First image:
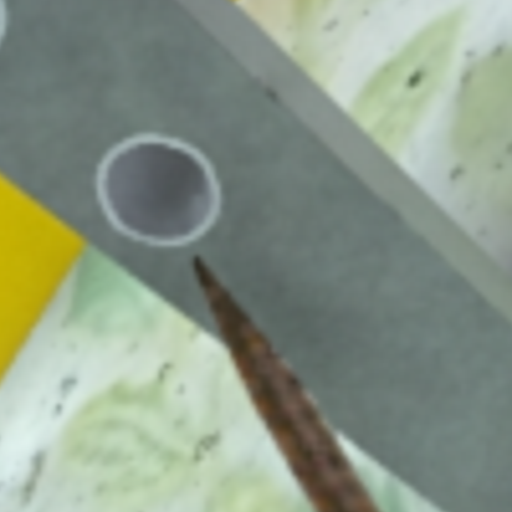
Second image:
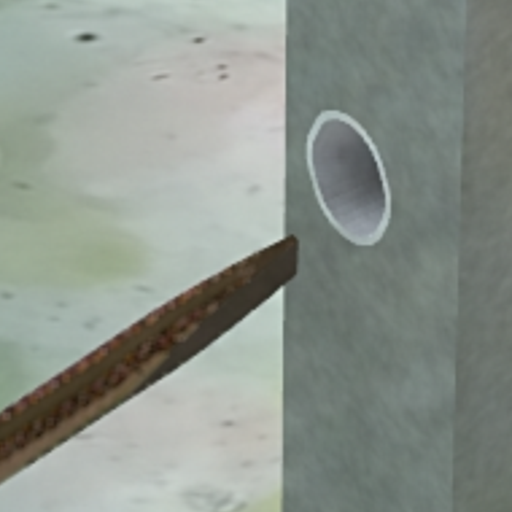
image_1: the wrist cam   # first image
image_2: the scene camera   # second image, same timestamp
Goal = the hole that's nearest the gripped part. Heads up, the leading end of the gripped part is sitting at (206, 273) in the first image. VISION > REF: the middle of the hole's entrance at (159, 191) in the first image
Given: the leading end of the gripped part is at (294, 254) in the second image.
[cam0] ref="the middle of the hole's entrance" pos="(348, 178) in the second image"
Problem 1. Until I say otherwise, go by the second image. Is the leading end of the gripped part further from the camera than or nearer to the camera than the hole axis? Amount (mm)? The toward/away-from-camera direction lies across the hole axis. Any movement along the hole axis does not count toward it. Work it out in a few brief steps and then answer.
The second image: leading end at (294, 254), hole at (348, 178)
The first image: leading end at (206, 273), hole at (159, 191)
Let g be the gap along the axis, d the offset away from the second image's camera, and s the offset downward in the second image
s ≈ 4.2 mm
In the second image it looks 6.9 mm out along the axis: 0.85 g + 0.53 d = 6.9
In the first image it looks 9.0 mm out along the axis: 0.44 g + 0.83 d + 0.35 s = 9.0
Solving: g = 3.7 mm, d = 7.1 mm
Final answer: 7.1 mm further
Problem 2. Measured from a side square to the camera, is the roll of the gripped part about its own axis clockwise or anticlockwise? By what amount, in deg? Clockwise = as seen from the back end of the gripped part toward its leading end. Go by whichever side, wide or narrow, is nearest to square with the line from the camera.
29° anticlockwise
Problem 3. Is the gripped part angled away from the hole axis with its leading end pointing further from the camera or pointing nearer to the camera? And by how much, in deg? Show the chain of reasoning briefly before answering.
If it were straight, the gripped part would be seen about 58° from end-on
It's seen about 67° from end-on
Its back end leans 67 - 58 = 9° further from the camera, so its leading end points nearer to the camera
Final answer: 9° nearer
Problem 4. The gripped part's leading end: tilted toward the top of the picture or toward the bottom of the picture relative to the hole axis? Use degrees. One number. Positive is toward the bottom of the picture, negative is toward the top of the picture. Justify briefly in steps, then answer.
Leading end at (294, 254)
30 mm back along its center line: (21, 434)
If it were straight, that would be at (15, 377)
The difference has a component of 55.3 px toward the bottom of the picture
At about 11.9 px/mm, that's 55.3 / 11.9 = 4.6 mm
Its back end leans asin(4.6 / 30) = 9° that way, so its leading end points toward the top of the picture
Final answer: -9
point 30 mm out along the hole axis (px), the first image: (223, 341)
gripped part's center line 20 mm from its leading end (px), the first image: (279, 396)
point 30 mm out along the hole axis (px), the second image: (68, 299)
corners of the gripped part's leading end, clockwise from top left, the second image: (291, 231), (299, 239), (298, 276), (290, 268)
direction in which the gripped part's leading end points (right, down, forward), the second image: [0.74, -0.51, 0.44]
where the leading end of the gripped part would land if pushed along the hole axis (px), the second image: (327, 239)
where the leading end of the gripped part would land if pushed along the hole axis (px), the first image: (199, 257)
